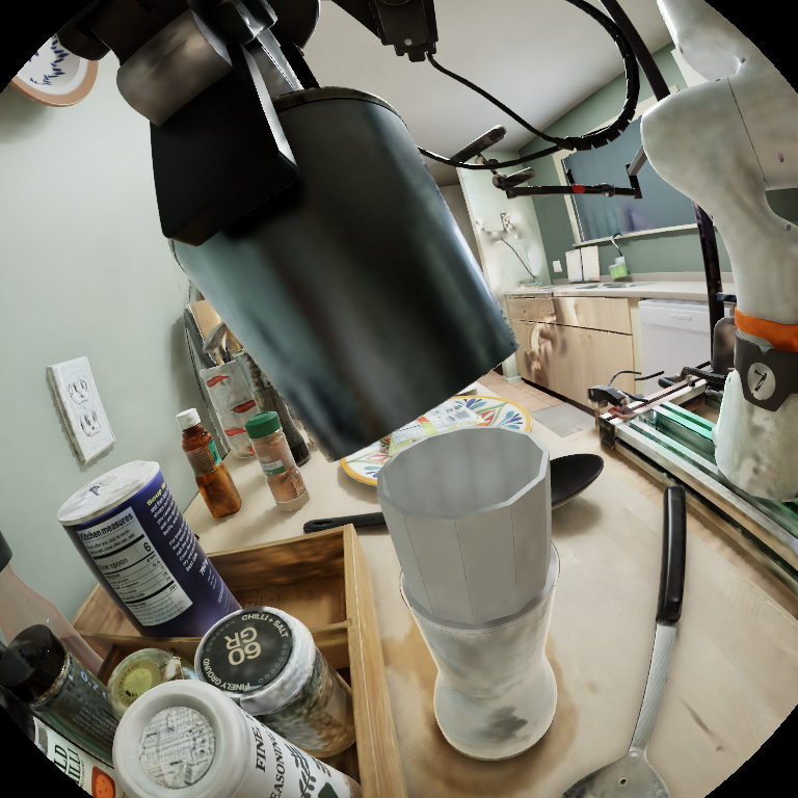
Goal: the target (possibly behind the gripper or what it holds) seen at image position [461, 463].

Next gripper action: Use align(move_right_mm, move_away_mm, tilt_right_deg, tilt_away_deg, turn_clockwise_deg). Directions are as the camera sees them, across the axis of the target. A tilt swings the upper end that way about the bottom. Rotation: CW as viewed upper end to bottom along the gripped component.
align(5.5, 1.5, 19, -13, 0)
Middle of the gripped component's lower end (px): [423, 402]
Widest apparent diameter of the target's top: 176 px
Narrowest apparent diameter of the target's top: 89 px
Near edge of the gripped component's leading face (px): [409, 423]
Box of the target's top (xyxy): [376, 425, 549, 518]
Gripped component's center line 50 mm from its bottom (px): [310, 222]
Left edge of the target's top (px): [375, 479]
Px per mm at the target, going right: 4.2
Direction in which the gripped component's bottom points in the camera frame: [0.52, 0.85, 0.02]
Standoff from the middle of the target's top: 17.1 mm
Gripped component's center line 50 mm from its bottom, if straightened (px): [367, 172]
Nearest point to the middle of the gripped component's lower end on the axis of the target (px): [447, 395]
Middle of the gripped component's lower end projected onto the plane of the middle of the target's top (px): [438, 471]
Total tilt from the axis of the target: 23.3 degrees
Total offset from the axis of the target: 5.7 mm
